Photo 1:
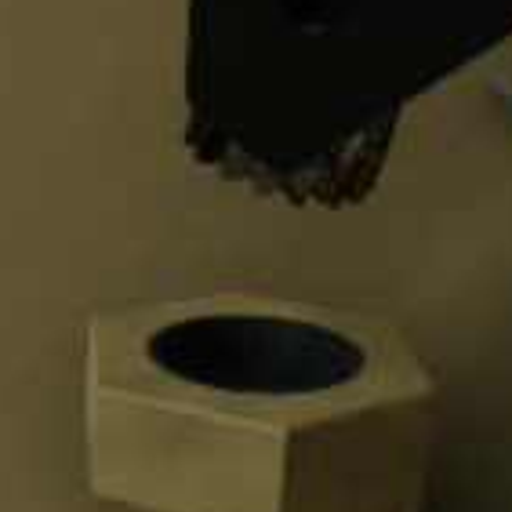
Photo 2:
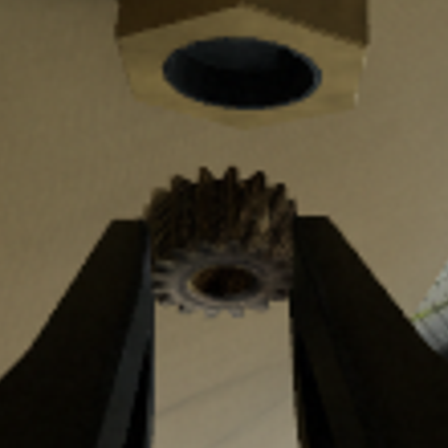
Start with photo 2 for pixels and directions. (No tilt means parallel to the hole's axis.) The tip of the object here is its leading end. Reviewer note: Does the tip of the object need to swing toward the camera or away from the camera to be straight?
The tip needs to swing 15.8° toward the camera.

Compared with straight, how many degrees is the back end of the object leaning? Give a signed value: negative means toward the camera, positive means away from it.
-15.8°

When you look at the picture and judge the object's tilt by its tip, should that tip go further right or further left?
The tip should go further right.

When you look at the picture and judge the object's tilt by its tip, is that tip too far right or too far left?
The tip is too far left.

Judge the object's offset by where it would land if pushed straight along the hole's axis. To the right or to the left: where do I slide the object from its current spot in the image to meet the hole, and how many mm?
To the right, 1.8 mm

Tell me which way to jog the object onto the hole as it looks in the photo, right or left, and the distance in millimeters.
Right, 1.8 millimeters
